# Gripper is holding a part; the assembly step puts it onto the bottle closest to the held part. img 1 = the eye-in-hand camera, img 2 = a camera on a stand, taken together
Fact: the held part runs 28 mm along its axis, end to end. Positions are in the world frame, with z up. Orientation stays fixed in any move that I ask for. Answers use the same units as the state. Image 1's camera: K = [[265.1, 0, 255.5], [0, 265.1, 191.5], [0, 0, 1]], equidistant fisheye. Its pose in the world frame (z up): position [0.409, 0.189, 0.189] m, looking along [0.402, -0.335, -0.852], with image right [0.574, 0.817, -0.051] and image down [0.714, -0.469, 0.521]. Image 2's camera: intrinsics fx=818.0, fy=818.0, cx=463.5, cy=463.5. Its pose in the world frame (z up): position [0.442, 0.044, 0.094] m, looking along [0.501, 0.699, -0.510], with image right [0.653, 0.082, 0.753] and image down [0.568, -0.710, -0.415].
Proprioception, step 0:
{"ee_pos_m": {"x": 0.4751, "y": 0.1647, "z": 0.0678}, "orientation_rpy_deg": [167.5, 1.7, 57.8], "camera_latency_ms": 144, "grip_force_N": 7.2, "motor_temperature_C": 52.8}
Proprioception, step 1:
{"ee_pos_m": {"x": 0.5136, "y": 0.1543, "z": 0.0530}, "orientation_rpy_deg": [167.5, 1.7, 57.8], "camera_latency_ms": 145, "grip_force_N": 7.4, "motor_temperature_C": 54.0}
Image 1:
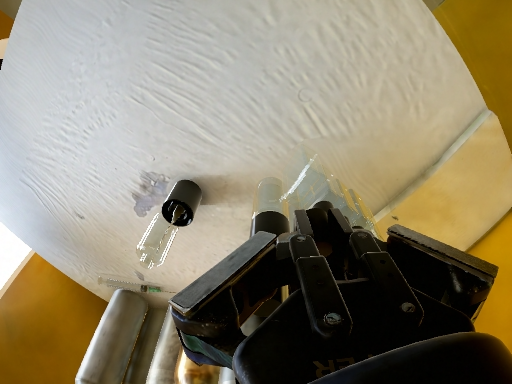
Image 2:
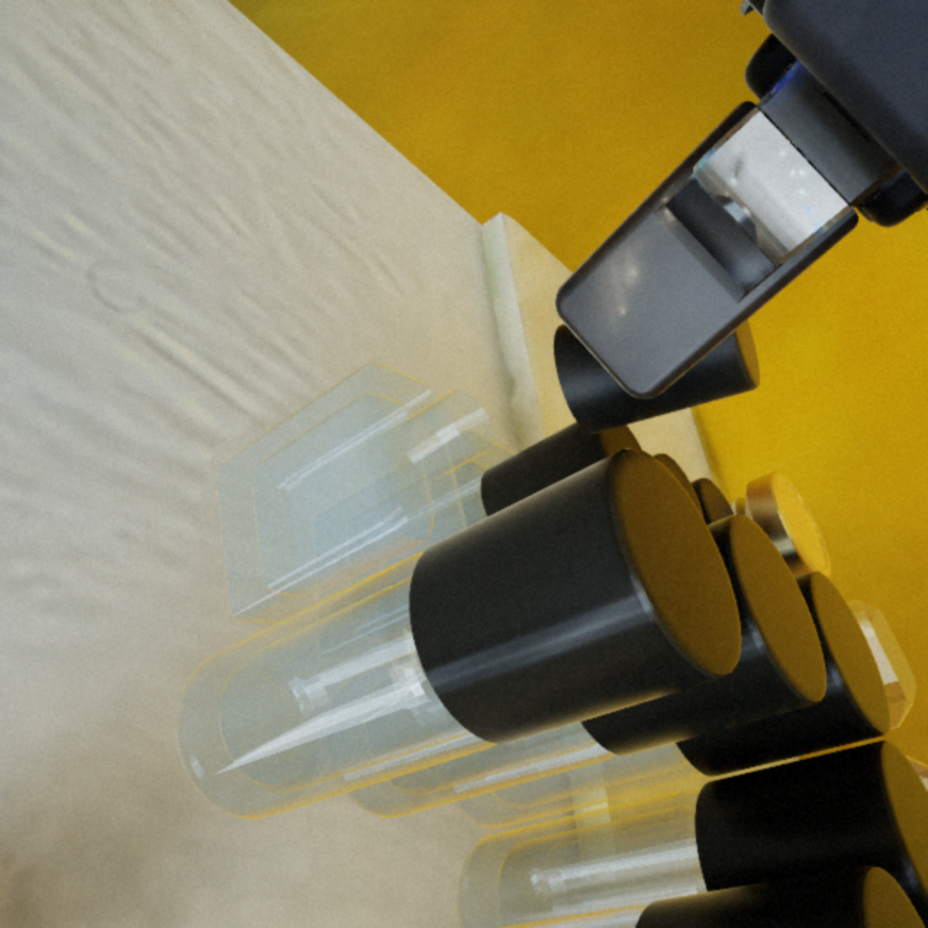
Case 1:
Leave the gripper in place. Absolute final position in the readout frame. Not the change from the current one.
{"x": 0.5136, "y": 0.1543, "z": 0.0530}
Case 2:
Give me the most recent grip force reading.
7.4 N
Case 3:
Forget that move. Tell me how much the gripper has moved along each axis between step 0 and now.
{"x": 0.0385, "y": -0.0104, "z": -0.0148}
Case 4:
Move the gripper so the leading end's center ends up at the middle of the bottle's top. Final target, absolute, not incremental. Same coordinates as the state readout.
{"x": 0.5095, "y": 0.1536, "z": 0.0327}
